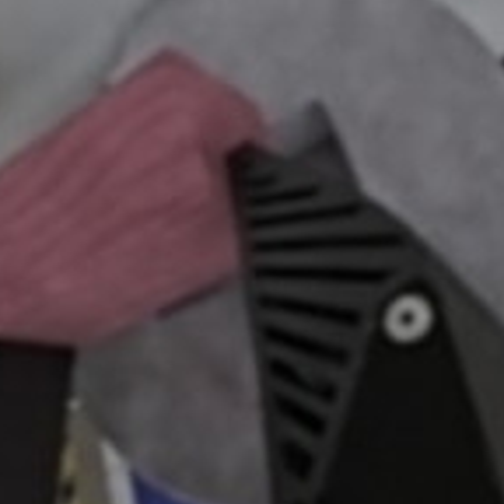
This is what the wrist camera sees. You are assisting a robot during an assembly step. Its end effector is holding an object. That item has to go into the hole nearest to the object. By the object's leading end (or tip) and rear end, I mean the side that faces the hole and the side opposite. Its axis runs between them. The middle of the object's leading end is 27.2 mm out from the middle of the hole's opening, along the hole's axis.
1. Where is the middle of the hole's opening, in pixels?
(236, 212)

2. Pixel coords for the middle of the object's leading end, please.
(166, 228)

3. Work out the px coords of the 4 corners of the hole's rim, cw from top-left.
(130, 208), (320, 95), (374, 217), (157, 322)

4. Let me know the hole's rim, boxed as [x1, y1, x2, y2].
[130, 95, 374, 322]

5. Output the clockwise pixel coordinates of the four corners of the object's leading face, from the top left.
(59, 222), (258, 99), (310, 235), (81, 348)

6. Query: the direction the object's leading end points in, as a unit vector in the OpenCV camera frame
[0.63, 0.29, 0.72]

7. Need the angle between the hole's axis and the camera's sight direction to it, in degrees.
34°

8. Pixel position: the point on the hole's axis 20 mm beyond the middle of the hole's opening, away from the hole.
(193, 193)

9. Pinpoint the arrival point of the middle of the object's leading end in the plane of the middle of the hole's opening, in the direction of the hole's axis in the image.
(229, 250)

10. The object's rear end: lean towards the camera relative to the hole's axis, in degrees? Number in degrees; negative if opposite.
0

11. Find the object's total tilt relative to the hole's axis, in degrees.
1°
